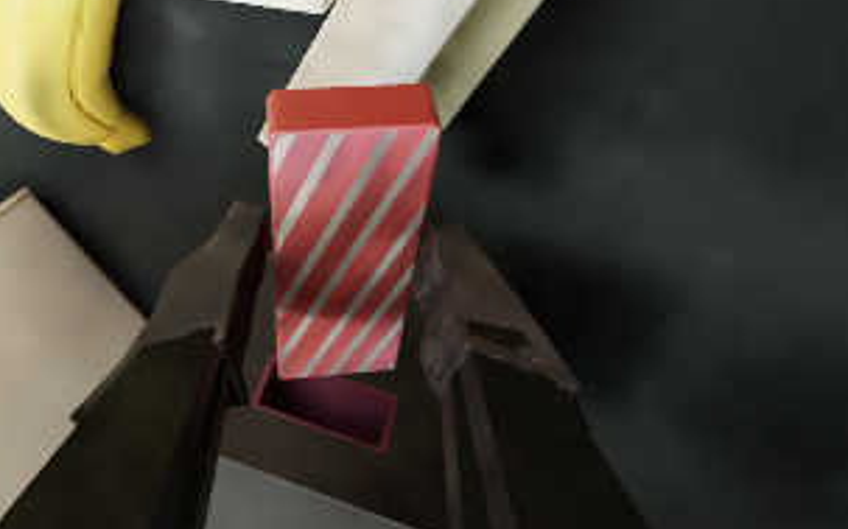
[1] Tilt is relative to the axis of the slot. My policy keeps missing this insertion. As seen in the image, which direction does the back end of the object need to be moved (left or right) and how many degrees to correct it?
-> Right, 4 degrees

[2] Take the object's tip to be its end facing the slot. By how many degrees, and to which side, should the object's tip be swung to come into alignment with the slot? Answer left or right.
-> 4 degrees, left

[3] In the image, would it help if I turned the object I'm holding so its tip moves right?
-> No

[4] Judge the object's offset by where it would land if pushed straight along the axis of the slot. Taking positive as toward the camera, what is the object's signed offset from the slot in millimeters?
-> +4.3 mm

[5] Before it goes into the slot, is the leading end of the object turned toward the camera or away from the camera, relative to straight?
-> away

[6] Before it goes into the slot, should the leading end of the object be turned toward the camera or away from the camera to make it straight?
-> toward

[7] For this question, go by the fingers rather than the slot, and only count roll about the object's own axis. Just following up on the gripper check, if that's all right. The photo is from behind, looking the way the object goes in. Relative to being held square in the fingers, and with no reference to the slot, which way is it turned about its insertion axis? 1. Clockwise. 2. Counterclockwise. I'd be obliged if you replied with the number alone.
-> 2

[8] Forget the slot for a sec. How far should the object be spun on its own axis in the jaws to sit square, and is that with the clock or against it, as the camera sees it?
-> 8 degrees with the clock

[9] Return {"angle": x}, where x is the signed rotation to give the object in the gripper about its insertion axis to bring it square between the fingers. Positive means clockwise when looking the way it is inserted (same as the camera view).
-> {"angle": 8}

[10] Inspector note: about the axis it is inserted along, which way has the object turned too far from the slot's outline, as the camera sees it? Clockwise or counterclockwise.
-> counterclockwise

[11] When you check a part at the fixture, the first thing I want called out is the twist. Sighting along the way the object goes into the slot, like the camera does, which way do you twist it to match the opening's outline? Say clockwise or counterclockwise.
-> clockwise

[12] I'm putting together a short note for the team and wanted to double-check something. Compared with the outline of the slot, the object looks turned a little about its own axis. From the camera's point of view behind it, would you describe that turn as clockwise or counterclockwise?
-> Counterclockwise
